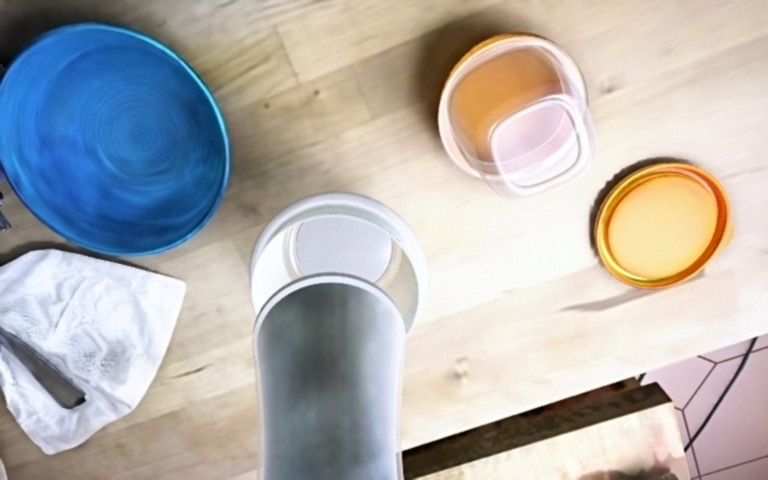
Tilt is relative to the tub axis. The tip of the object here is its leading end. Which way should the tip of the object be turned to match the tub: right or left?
Right
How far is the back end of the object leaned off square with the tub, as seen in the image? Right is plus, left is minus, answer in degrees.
5°
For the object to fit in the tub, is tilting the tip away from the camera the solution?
Yes
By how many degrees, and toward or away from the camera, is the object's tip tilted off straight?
2 degrees, toward the camera.
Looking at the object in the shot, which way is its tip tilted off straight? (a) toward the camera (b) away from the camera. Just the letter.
a
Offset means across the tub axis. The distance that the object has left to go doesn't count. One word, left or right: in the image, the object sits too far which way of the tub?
right
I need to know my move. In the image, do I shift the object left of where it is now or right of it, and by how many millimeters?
Left of it, 0.8 mm
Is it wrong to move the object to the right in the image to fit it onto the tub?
Yes
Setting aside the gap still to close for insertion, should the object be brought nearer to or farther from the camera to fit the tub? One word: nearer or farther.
farther
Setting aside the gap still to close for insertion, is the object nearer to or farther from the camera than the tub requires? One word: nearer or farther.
nearer
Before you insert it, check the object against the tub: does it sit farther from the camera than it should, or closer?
Closer
